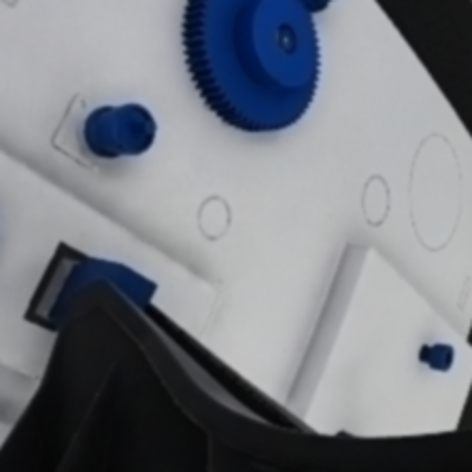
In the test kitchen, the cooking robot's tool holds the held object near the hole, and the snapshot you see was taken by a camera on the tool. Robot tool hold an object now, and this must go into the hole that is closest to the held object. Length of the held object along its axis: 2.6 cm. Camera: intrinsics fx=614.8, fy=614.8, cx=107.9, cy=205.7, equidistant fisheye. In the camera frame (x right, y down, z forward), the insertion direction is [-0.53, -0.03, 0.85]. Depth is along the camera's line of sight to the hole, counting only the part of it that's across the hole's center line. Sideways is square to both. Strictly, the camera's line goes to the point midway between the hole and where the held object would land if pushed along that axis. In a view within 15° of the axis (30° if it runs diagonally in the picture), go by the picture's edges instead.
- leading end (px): (71, 296)
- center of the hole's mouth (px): (63, 290)
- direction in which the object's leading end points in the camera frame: [-0.50, -0.03, 0.87]
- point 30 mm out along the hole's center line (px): (122, 309)
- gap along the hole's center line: 2.3 mm
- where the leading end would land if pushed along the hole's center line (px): (67, 295)

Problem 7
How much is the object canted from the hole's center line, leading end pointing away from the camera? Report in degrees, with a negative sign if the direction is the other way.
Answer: 2

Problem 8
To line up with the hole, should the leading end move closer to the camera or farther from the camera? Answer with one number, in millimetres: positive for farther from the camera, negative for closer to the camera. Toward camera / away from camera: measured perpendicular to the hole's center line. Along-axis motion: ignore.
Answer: -1.7

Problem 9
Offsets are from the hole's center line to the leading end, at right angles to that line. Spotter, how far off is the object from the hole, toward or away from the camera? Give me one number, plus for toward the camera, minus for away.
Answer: -1.7 mm
